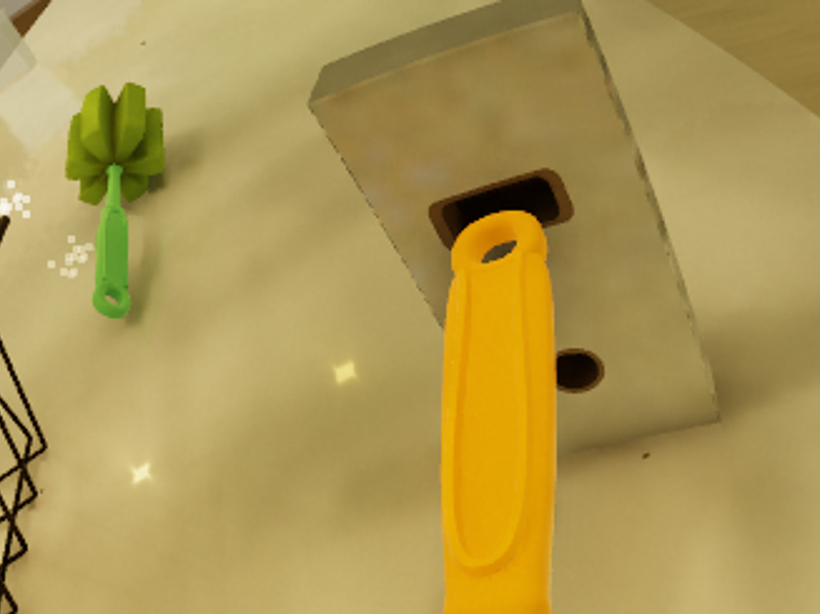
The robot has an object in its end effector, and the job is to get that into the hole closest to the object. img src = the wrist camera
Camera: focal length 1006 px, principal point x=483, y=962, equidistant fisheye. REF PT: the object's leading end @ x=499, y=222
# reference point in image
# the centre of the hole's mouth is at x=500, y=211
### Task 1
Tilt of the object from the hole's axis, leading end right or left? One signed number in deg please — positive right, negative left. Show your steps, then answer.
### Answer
Leading end at x=499, y=222
50 mm back along its center line: x=498, y=368
If it were straight, that would be at x=495, y=367
The difference has a component of 2.5 px right
At about 6.23 px/mm, that's 2.5 / 6.23 = 0.4 mm
Its rear end leans asin(0.4 / 50) = 0° that way
Answer: 0
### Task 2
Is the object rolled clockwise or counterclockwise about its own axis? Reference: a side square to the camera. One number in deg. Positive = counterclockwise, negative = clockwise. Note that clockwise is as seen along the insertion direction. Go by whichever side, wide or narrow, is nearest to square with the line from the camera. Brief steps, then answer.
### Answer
Across its leading end, its midline runs from x=475, y=230 to x=522, y=215
Square to the camera, that would run from x=473, y=222 to x=524, y=223
So it's rolled about 22° counterclockwise
Answer: 22
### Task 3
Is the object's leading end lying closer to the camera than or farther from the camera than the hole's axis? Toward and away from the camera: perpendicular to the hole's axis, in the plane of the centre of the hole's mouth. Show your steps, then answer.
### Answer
Leading end at x=499, y=222, hole at x=500, y=211
Gap along the axis ≈ 8.8 mm
Pushed straight in, it lands at x=499, y=203
Its miss has a component of 8.1 px closer to the camera
Scale that way ≈ 3.99 px/mm
Offset = 8.1 / 3.99 = 2.0 mm
Answer: closer
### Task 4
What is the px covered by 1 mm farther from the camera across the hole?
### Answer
4.0
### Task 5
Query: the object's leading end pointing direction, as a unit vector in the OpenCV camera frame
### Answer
[0.01, -0.95, 0.31]
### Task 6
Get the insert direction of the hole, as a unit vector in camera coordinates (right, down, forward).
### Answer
[0.02, -0.95, 0.32]
